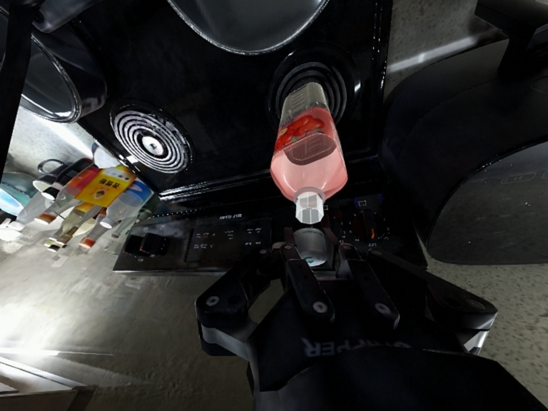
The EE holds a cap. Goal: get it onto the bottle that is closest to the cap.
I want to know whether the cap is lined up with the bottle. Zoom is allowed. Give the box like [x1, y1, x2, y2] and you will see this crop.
[260, 190, 360, 290]
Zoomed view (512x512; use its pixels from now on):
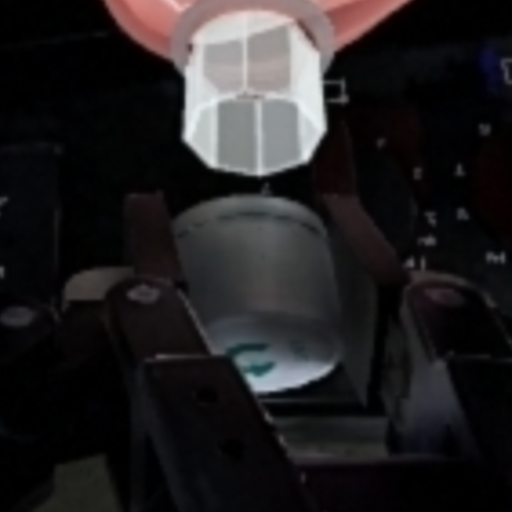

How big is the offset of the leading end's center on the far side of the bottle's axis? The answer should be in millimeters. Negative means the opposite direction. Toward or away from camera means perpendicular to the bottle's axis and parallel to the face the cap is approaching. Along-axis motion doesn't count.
14.7

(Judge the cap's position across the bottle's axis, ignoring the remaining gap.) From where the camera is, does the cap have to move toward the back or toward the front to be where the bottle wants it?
front

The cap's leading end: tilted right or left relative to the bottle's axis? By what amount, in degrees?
Left, 7°

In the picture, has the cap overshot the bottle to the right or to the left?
It has overshot to the left.

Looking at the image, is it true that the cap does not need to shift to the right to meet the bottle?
No

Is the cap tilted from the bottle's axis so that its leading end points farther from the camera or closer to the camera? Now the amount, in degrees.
Farther, 1°

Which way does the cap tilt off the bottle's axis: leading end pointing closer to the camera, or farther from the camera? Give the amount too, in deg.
Farther, 1°

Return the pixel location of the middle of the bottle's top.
(252, 135)

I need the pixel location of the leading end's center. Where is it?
(241, 242)

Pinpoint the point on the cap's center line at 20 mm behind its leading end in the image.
(256, 340)

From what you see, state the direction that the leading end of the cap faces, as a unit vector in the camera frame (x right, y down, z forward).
[0.00, -0.73, 0.69]

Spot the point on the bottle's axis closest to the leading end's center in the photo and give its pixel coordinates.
(253, 197)
